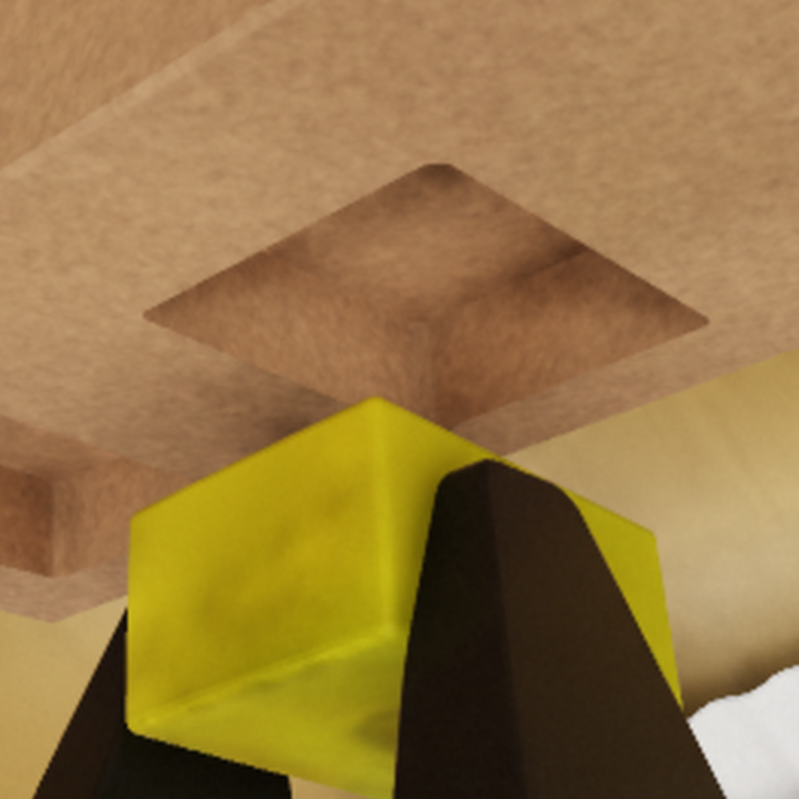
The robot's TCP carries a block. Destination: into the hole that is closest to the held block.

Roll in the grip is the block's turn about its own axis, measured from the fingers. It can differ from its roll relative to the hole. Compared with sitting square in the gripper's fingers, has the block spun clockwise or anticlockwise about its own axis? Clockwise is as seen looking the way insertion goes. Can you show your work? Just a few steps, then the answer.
Across its leading end, its midline runs from x=274, y=567 to x=531, y=462
Square in the fingers, that would run from x=268, y=565 to x=537, y=465
So it's rolled about 3° anticlockwise
So: anticlockwise
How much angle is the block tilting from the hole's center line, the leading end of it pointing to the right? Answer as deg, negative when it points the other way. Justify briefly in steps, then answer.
Leading end at x=395, y=518
10 mm back along its center line: x=396, y=640
If it were straight, that would be at x=403, y=643
The difference has a component of 7.0 px to the left
At about 13.43 px/mm, that's 7.0 / 13.43 = 0.5 mm
Its back end leans asin(0.5 / 10) = 3° that way, so its leading end points to the right
So: 3
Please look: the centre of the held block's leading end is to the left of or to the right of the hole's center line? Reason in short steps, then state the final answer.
Leading end at x=395, y=518, hole at x=431, y=318
Gap along the axis ≈ 11.8 mm
Pushed straight in, it lands at x=386, y=380
Its miss has a component of 50.0 px to the left
Scale that way ≈ 13.0 px/mm
Offset = 50.0 / 13.0 = 3.8 mm
So: left
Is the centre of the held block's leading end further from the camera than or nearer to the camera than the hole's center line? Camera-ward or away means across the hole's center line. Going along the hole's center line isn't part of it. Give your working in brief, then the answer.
Leading end at x=395, y=518, hole at x=431, y=318
Gap along the axis ≈ 11.8 mm
Pushed straight in, it lands at x=386, y=380
Its miss has a component of 58.1 px further from the camera
Scale that way ≈ 5.68 px/mm
Offset = 58.1 / 5.68 = 10.2 mm
So: further
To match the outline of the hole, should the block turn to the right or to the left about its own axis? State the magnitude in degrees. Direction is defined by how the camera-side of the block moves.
3° right
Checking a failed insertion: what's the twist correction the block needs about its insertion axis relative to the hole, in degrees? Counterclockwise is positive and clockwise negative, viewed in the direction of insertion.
-3°
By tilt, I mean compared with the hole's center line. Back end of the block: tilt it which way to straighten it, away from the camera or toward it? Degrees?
Away from the camera, 4°
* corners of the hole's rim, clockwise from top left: x=131, y=314, x=438, y=158, x=719, y=322, x=426, y=436
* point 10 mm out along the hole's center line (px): x=441, y=441
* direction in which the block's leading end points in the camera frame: [0.01, -0.88, 0.48]
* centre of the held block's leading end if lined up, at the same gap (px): x=443, y=464
